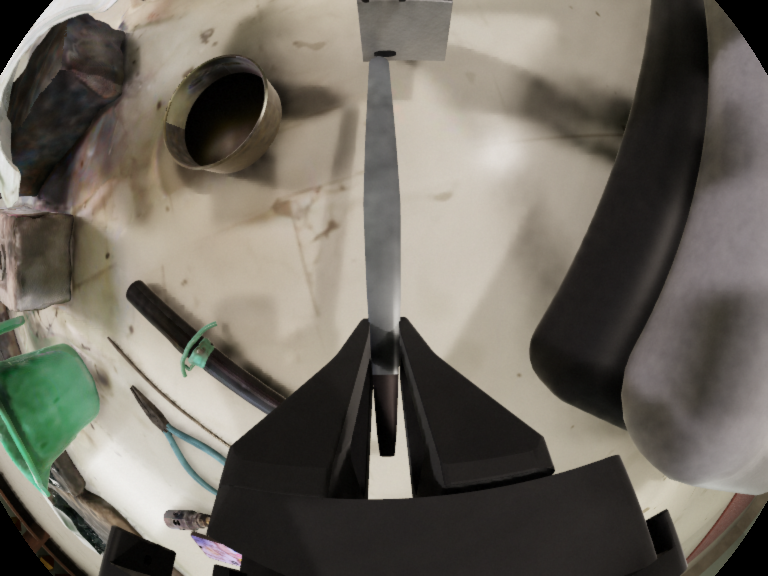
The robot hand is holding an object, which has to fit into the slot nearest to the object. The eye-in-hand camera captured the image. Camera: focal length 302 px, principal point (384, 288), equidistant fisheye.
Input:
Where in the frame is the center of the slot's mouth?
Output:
(385, 53)
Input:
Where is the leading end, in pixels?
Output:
(378, 58)
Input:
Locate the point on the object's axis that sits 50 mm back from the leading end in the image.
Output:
(380, 114)
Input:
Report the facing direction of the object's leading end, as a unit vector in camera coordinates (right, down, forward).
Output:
[-0.02, -0.98, 0.19]
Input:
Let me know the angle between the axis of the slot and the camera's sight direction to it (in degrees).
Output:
32 degrees
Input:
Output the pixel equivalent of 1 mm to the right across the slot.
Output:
1.7
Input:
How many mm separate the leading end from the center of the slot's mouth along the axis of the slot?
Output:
1.0 mm
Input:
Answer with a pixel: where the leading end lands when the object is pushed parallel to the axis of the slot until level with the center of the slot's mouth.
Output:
(378, 57)
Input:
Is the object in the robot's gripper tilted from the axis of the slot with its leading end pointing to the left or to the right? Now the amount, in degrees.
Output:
0 degrees
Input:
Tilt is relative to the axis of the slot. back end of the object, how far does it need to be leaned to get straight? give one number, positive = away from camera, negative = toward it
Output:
-2°
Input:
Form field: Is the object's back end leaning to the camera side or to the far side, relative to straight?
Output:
The back end leans 2° to the far side.
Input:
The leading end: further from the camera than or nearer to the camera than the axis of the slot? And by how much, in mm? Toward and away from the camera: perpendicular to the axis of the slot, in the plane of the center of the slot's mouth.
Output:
further, 2.7 mm
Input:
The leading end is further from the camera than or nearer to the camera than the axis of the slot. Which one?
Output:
further
